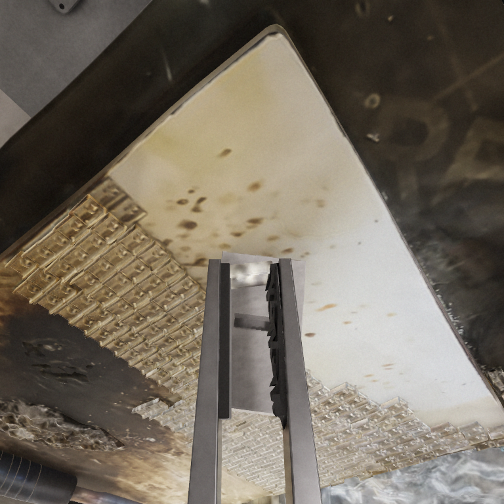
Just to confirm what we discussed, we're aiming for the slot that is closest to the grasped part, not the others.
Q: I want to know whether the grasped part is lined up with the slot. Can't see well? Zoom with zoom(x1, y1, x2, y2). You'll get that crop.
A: zoom(180, 240, 290, 350)
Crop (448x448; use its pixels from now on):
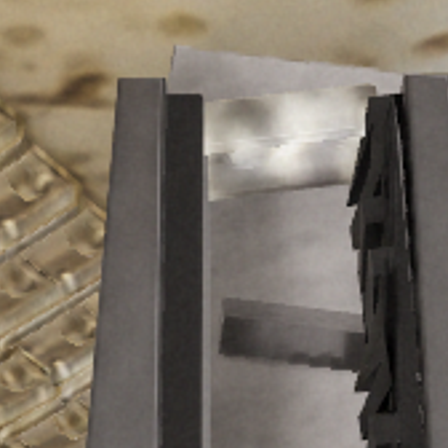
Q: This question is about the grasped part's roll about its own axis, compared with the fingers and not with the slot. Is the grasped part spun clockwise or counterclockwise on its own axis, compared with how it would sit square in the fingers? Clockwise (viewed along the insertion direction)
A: counterclockwise
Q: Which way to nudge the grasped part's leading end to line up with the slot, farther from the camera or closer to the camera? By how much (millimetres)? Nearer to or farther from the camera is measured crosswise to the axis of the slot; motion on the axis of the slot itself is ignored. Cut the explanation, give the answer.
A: closer, 6.2 mm
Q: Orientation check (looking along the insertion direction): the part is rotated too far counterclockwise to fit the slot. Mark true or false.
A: True
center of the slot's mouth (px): (298, 335)
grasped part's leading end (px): (283, 170)
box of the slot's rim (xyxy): [214, 296, 382, 374]
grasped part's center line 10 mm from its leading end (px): (285, 128)
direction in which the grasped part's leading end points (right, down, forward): [-0.02, 0.42, 0.91]
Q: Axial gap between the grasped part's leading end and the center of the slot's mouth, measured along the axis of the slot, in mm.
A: Hard to tell when looking along the axis: probably 27 to 45 mm. A side view would help.
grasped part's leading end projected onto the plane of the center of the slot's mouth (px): (278, 277)
